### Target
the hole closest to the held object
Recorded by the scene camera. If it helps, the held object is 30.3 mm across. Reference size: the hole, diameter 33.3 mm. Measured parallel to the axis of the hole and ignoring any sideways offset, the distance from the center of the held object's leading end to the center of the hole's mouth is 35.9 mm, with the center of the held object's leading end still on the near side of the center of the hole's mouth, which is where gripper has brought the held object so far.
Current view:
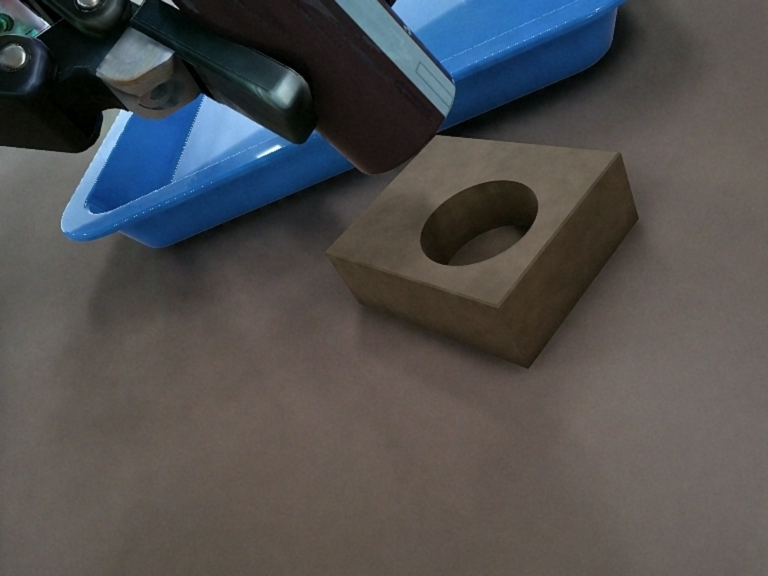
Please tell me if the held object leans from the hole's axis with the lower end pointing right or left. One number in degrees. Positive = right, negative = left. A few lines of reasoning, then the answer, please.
Lower end at (406, 125)
30 mm back along its center line: (314, 33)
If it were straight, that would be at (348, 7)
The difference has a component of 41.9 px left
At about 4.79 px/mm, that's 41.9 / 4.79 = 8.7 mm
Its upper end leans asin(8.7 / 30) = 17° that way, so its lower end points right
Final answer: 17
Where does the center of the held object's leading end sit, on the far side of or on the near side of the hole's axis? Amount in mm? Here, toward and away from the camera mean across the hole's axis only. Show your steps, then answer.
Lower end at (406, 125), hole at (477, 221)
Gap along the axis ≈ 35.9 mm
Pushed straight in, it lands at (460, 234)
Its miss has a component of 5.2 px to the near side
Scale that way ≈ 2.21 px/mm
Offset = 5.2 / 2.21 = 2.4 mm
Final answer: Near side, 2.4 mm
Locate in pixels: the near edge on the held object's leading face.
(419, 154)
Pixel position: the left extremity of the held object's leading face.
(360, 167)
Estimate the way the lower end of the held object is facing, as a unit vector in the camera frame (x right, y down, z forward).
[0.67, 0.52, 0.54]
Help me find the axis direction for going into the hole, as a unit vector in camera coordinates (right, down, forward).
[0.43, 0.67, 0.61]
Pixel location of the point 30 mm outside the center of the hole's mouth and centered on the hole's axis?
(434, 130)
